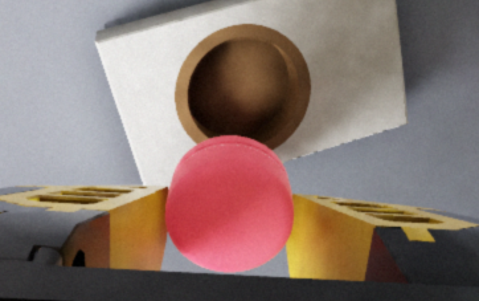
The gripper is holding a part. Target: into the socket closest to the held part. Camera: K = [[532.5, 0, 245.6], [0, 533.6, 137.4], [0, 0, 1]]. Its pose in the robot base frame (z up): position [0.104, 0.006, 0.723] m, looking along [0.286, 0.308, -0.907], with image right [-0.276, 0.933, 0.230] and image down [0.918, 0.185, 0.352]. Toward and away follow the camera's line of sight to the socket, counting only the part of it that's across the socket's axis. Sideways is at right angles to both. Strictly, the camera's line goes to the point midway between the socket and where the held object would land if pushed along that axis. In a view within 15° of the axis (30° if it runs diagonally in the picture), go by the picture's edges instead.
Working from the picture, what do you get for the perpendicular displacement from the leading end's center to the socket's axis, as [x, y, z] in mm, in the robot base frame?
[-22.1, 1.4, 0.0]
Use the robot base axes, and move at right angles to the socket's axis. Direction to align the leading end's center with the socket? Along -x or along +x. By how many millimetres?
-x, 22.1 mm
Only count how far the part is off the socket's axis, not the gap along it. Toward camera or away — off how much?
14.6 mm away from the camera.
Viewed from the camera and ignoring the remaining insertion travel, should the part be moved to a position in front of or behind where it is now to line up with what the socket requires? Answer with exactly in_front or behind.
in_front
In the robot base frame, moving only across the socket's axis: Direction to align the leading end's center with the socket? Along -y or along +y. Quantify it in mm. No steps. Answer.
+y, 1.4 mm
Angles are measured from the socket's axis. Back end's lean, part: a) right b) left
b
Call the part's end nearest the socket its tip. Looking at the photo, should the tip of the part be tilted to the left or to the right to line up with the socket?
To the left.
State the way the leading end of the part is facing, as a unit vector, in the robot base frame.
[-0.10, 0.19, -0.98]
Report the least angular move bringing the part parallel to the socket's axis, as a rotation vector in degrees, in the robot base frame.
[-11, -6, 0]
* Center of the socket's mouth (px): (244, 94)
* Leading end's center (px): (230, 188)
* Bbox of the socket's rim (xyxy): [187, 37, 299, 147]
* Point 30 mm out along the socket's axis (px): (274, 130)
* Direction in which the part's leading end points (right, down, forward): [-0.02, -0.40, 0.92]
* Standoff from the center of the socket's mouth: 16.0 mm
